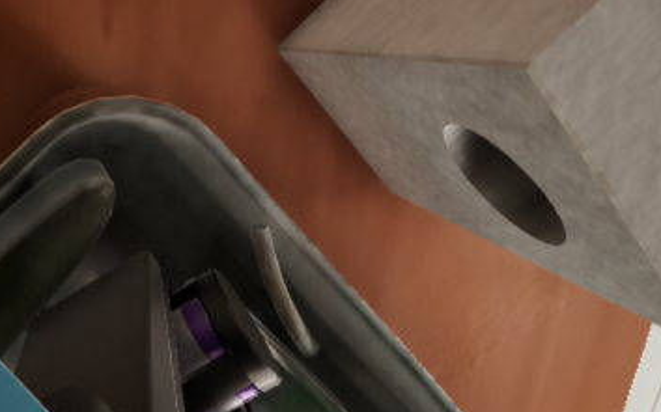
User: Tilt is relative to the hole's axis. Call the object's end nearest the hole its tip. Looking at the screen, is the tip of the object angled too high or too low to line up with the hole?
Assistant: Too low

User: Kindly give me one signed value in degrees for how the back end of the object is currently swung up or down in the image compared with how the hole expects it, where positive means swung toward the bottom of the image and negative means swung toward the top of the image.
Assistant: -11°

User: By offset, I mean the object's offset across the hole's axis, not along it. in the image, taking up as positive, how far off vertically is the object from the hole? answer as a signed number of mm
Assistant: +10.3 mm

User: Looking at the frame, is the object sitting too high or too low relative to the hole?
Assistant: Too high

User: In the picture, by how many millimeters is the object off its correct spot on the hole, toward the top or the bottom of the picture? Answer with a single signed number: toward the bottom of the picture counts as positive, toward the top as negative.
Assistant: -10.3 mm

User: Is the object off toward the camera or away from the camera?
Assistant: away from the camera
